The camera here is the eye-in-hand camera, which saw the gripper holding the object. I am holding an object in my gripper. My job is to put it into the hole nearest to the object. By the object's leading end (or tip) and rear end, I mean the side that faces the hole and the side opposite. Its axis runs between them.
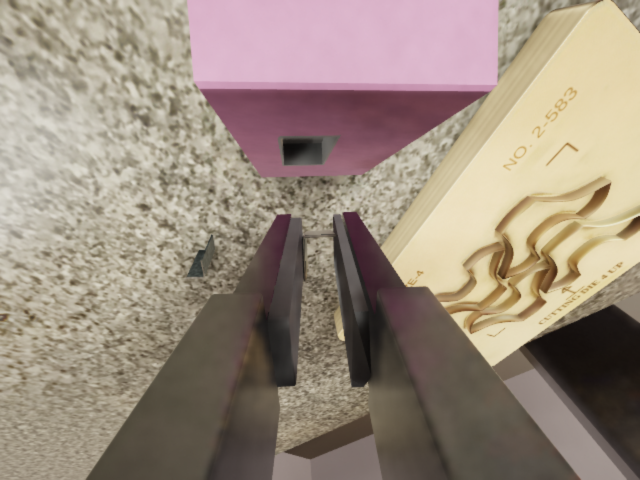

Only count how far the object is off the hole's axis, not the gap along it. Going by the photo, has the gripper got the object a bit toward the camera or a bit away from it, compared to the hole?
A bit away from the camera, 3 mm.
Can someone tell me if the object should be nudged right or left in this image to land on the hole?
It should be nudged left.
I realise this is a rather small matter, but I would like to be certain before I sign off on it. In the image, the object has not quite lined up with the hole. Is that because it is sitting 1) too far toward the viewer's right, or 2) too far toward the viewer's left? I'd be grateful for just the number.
1
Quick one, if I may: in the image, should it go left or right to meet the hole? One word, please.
left
